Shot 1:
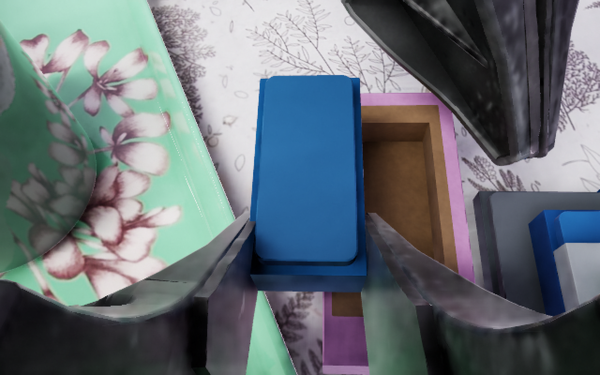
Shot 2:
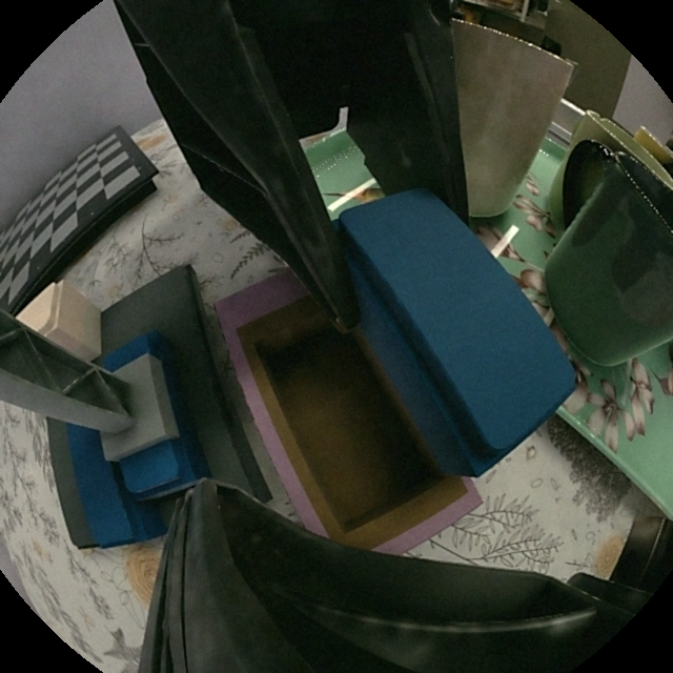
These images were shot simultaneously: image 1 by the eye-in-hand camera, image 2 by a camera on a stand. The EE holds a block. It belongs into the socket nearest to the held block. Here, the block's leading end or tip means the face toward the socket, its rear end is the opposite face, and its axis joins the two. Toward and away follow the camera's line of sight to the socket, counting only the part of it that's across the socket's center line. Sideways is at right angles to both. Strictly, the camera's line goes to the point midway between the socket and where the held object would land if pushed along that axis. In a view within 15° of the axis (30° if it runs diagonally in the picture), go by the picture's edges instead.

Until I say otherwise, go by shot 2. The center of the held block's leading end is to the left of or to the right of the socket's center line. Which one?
right
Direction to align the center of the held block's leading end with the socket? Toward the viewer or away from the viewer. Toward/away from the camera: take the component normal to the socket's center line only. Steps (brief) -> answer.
Shot 2: leading end at (430, 336), socket at (344, 411)
Shot 1: leading end at (309, 194), socket at (390, 200)
Let g be the gap along the axis, d the offset away from shot 2's camera, and s the offset to the right in shot 2
s ≈ 11.7 mm
In shot 2 it looks 19.5 mm out along the axis: 0.15 g + 0.87 d - 0.47 s = 19.5
In shot 1 it looks -5.6 mm out along the axis: 0.42 g - 0.72 d + 0.56 s = -5.6
Solving: g = 15.7 mm, d = 26.0 mm
=> toward
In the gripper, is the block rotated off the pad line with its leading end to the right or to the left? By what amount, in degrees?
2° left
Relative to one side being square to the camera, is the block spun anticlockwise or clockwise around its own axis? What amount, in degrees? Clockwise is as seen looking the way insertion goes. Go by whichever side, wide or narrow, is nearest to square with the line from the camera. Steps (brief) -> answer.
Across its leading end, its midline runs from (371, 252) to (492, 438)
Square to the camera, that would run from (336, 275) to (521, 401)
So it's rolled about 25° clockwise
=> 25° clockwise
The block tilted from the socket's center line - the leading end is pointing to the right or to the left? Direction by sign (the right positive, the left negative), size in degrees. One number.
0
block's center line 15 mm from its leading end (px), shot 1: (308, 173)
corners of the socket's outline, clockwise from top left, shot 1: (341, 123), (429, 122), (448, 292), (344, 291)
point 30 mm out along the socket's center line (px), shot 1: (402, 160)
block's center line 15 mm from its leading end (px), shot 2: (448, 308)
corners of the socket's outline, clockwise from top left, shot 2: (253, 343), (344, 301), (446, 478), (343, 534)
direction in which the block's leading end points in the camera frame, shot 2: [0.03, 0.40, 0.92]
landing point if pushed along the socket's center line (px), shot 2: (417, 355)
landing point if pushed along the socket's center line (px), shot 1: (311, 212)
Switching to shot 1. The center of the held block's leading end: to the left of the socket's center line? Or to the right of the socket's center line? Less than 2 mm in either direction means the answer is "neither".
left
